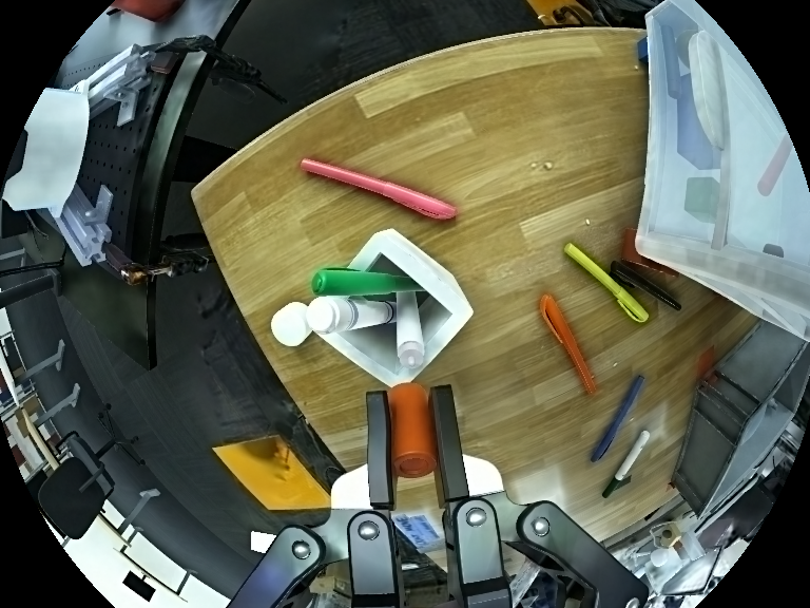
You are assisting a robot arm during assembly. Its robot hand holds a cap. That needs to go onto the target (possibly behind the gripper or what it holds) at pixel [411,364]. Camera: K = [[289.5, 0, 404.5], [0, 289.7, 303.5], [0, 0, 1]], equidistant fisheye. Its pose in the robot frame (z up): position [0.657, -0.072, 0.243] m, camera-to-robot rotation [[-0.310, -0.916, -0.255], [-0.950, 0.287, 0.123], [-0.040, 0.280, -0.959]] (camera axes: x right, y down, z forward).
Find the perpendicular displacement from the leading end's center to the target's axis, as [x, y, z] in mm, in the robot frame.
[-2.3, -0.7, 0.0]

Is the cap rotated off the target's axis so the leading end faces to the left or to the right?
left

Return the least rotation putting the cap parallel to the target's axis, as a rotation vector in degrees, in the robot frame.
[-4, 8, 0]

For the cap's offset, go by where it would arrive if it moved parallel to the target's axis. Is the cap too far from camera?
No

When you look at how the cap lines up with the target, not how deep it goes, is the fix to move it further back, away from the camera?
Yes

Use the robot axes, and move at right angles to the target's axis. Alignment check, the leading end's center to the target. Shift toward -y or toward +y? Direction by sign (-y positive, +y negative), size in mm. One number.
0.7

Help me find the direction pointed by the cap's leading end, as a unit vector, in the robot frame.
[0.14, 0.06, -0.99]

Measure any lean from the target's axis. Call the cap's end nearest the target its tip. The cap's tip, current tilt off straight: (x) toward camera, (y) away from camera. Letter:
x

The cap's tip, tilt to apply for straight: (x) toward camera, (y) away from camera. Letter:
y

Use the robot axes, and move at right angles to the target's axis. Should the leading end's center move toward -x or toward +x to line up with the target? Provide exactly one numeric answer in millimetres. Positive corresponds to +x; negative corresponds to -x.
-2.3
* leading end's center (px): [406, 397]
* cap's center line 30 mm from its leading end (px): [413, 459]
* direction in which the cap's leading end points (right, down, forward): [-0.06, -0.39, 0.92]
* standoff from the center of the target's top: 31.1 mm
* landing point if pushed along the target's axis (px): [408, 361]
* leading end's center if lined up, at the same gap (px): [410, 401]
